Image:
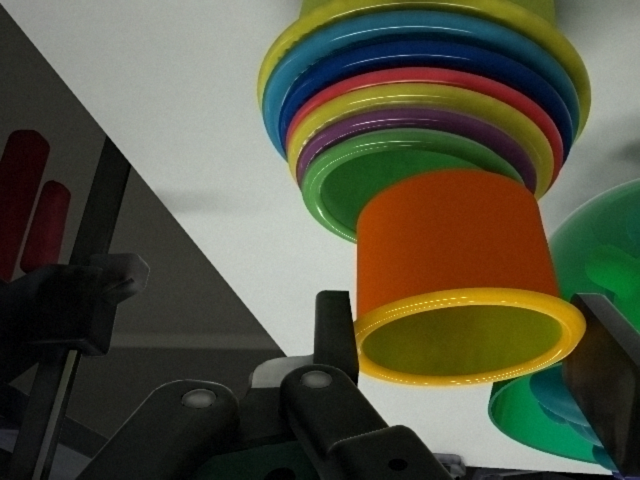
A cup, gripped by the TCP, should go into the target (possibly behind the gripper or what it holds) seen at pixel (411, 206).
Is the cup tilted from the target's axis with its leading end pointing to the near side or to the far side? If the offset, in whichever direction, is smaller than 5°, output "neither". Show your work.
Leading end at [445, 213]
30 mm back along its center line: [459, 331]
If it were straight, that would be at [439, 332]
The difference has a component of 0.5 px to the near side
At about 1.77 px/mm, that's 0.5 / 1.77 = 0.3 mm
Its back end leans asin(0.3 / 30) = 1° that way, so its leading end points to the far side
Answer: neither
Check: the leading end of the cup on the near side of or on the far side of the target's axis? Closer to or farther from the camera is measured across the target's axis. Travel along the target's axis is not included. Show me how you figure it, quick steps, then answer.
Leading end at [445, 213], target at [411, 206]
Gap along the axis ≈ 5.2 mm
Pushed straight in, it lands at [446, 194]
Its miss has a component of 13.3 px to the near side
Scale that way ≈ 2.18 px/mm
Offset = 13.3 / 2.18 = 6.1 mm
Answer: Near side
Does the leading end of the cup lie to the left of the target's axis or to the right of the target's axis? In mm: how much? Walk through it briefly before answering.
Leading end at [445, 213], target at [411, 206]
Gap along the axis ≈ 5.2 mm
Pushed straight in, it lands at [446, 194]
Its miss has a component of 34.1 px right
Scale that way ≈ 4.17 px/mm
Offset = 34.1 / 4.17 = 8.2 mm
Answer: Right, 8.2 mm
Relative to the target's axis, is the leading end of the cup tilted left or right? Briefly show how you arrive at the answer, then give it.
Leading end at [445, 213]
30 mm back along its center line: [459, 331]
If it were straight, that would be at [439, 332]
The difference has a component of 19.6 px right
At about 4.7 px/mm, that's 19.6 / 4.7 = 4.2 mm
Its back end leans asin(4.2 / 30) = 8° that way, so its leading end points left
Answer: Left
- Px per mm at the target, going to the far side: 2.1
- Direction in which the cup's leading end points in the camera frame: [-0.02, -0.87, 0.50]
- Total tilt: 8°
